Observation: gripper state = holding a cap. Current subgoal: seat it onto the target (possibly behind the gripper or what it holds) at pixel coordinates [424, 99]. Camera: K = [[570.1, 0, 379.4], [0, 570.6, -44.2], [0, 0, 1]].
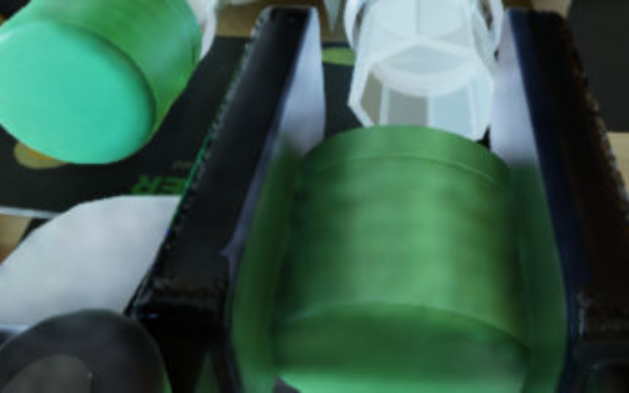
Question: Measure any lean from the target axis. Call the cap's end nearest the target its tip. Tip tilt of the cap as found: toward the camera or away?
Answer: As found, the tip is tilted 10.7° toward the camera.

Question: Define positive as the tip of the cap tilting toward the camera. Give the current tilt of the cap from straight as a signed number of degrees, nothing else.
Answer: 10.7

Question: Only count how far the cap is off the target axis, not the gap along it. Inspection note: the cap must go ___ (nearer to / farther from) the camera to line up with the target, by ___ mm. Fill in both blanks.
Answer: Nearer to, 2 mm

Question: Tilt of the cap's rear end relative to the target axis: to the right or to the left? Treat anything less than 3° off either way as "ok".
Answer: ok

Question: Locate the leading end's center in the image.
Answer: (404, 195)

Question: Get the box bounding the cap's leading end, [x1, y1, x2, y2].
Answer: [292, 123, 520, 252]

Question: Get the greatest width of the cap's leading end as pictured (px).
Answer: 228 px

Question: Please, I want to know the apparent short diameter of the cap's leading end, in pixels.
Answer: 129 px

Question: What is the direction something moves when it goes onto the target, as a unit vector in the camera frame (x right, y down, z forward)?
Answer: [0.07, -0.43, 0.90]

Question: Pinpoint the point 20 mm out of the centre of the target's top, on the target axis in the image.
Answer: (424, 225)

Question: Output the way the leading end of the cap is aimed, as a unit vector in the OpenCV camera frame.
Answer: [0.07, -0.59, 0.81]

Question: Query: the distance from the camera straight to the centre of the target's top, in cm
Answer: 8.0 cm

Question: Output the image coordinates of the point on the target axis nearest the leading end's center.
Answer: (424, 185)

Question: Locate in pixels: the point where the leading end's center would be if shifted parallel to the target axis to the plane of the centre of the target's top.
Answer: (407, 109)
